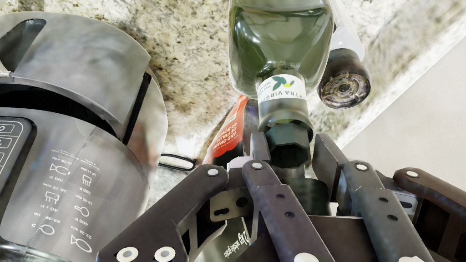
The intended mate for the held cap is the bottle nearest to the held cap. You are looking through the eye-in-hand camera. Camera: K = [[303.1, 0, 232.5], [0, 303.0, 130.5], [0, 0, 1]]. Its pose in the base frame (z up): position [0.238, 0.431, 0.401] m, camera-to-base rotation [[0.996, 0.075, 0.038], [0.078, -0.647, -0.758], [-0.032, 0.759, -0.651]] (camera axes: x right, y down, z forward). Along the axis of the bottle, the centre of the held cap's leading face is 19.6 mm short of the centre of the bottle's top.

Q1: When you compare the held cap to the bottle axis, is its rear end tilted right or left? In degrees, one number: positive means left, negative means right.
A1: 0.9

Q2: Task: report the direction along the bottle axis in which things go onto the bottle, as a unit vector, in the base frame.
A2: [0.00, 0.00, -1.00]

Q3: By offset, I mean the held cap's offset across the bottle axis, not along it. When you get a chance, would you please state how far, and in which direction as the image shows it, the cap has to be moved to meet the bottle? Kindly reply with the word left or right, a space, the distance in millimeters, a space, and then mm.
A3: left 2 mm

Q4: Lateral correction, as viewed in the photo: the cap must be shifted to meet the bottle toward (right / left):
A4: Left

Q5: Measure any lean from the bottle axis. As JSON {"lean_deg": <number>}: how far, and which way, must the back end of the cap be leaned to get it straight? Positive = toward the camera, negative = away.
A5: {"lean_deg": 10.6}

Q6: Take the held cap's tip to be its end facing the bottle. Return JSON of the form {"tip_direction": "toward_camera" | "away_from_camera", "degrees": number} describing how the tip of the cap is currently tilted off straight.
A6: {"tip_direction": "toward_camera", "degrees": 10.6}

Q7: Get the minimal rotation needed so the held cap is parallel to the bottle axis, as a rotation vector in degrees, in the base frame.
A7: [-10, -2, 0]

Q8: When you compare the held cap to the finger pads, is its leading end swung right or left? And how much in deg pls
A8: Hard to tell from this view: somewhere between 4.0° left and 29.0° right. A closer look or another angle would help.

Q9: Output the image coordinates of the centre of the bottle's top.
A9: [288, 157]

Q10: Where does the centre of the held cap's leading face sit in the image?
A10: [295, 189]

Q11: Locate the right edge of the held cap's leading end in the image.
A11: [327, 187]

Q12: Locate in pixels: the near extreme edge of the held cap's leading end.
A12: [293, 177]

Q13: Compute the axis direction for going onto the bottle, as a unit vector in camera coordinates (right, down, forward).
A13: [0.03, -0.76, 0.65]

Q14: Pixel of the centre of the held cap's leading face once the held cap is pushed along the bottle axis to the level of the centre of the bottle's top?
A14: [291, 156]

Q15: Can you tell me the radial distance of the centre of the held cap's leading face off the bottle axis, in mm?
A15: 2 mm
